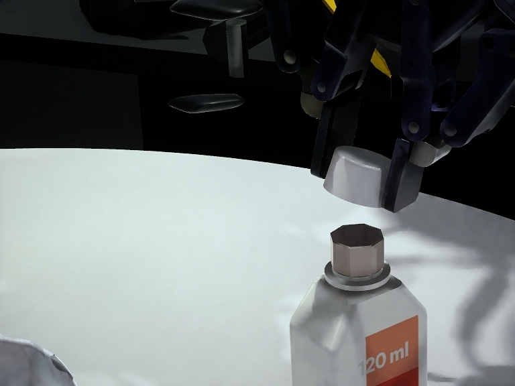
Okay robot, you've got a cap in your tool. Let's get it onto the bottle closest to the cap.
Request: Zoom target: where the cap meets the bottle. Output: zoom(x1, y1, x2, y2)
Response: zoom(260, 130, 430, 300)
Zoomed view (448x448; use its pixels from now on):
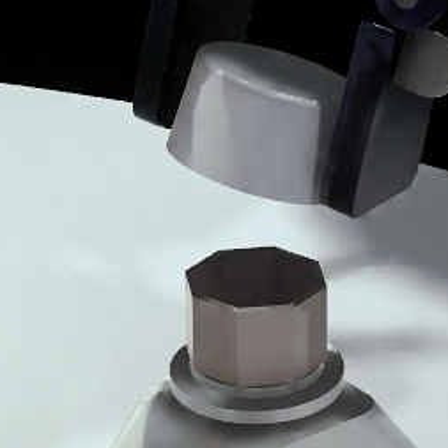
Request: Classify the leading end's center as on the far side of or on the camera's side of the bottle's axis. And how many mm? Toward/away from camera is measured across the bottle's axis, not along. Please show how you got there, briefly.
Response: Leading end at (251, 170), bottle at (255, 278)
Gap along the axis ≈ 20.6 mm
Pushed straight on, it lands at (254, 277)
Its miss has a component of 1.3 px away from the camera
Scale that way ≈ 2.77 px/mm
Offset = 1.3 / 2.77 = 0.5 mm
Final answer: far side, 0.5 mm
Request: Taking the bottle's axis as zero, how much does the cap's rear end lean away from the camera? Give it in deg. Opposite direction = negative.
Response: 11
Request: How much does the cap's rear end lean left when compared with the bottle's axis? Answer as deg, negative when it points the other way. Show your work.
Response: Leading end at (251, 170)
10 mm back along its center line: (269, 115)
If it were straight, that would be at (250, 117)
The difference has a component of 18.4 px right
At about 5.96 px/mm, that's 18.4 / 5.96 = 3.1 mm
Its rear end leans asin(3.1 / 10) = 18° that way, so its leading end points left
Final answer: -18
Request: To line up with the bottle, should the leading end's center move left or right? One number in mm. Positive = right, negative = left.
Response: 0.2
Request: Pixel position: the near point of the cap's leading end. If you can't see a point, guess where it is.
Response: (257, 196)
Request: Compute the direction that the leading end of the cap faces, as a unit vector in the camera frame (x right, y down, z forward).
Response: [-0.27, 0.92, 0.27]
